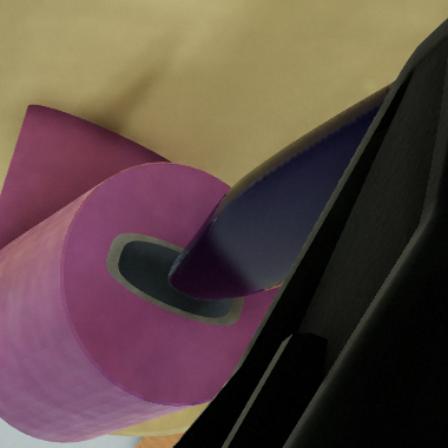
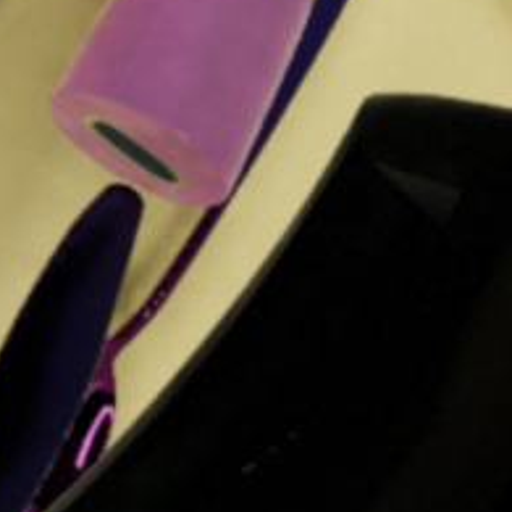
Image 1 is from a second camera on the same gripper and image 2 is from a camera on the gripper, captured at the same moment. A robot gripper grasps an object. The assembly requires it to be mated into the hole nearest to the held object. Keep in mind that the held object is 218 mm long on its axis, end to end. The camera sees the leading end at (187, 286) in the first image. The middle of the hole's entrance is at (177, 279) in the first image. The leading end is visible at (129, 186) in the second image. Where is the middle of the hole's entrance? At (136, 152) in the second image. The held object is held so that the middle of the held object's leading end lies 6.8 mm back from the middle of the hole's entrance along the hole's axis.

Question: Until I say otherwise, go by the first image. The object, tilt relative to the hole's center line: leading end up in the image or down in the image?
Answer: down

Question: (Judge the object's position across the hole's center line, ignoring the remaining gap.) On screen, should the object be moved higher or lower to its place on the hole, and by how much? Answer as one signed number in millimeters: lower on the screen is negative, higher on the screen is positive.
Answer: +1.5 mm

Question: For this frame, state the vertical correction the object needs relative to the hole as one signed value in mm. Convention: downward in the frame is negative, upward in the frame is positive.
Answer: +1.5 mm

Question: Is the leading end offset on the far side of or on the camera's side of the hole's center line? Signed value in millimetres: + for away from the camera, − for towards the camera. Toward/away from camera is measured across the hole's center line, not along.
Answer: -2.6

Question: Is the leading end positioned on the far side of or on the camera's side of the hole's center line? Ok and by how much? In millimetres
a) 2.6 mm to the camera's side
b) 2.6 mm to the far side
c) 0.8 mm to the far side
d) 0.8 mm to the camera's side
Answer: a

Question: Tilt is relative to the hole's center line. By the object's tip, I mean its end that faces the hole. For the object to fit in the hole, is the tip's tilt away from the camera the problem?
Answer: Yes

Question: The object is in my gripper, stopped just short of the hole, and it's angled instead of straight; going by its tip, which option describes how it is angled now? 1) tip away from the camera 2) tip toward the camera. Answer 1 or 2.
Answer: 1
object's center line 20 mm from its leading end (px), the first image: (242, 251)
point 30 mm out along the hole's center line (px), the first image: (275, 232)
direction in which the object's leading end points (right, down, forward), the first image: [-0.46, 0.39, 0.80]
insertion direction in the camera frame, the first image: [-0.53, 0.36, 0.77]
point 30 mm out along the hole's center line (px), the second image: (56, 296)
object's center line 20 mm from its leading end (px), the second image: (83, 289)
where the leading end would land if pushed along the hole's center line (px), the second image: (147, 153)
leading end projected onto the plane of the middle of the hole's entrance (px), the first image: (167, 295)

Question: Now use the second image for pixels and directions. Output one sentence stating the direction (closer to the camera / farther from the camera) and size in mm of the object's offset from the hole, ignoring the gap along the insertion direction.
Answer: The object is 2.4 mm closer to the camera.

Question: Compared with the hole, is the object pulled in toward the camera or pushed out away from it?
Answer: Pulled in
